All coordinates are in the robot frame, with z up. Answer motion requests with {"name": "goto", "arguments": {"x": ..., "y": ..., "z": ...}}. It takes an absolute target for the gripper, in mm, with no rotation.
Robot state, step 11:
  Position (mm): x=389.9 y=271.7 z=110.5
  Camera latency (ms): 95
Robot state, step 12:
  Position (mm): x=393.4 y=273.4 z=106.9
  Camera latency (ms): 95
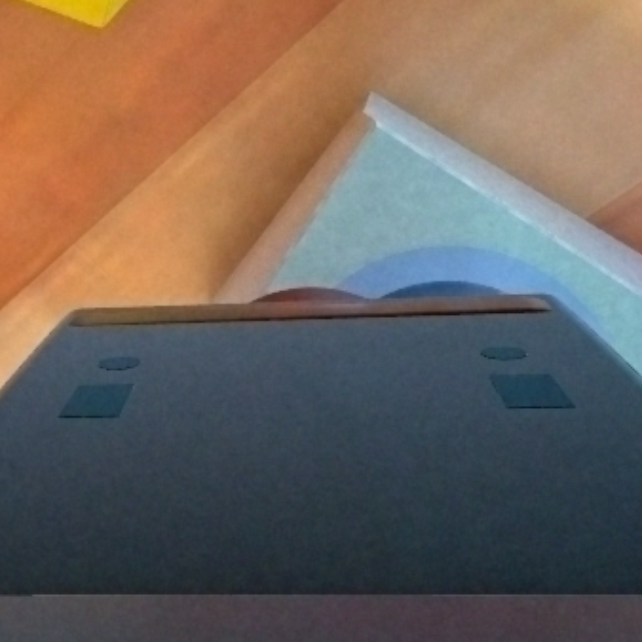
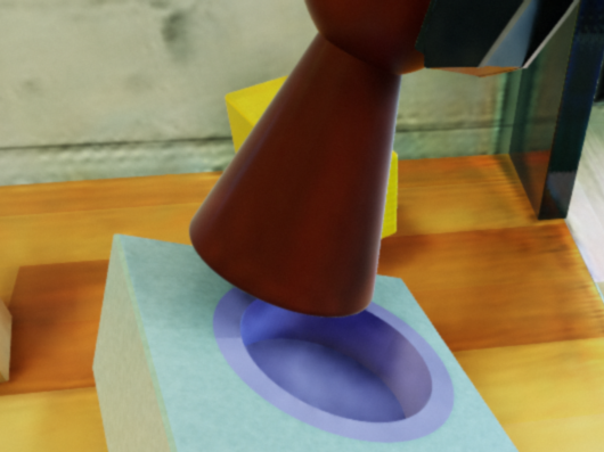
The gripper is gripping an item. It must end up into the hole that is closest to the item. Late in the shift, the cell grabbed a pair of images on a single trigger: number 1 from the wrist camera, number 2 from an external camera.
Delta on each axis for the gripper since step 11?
x=3.5 y=1.7 z=-3.6
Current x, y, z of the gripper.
x=393.4 y=273.4 z=106.9
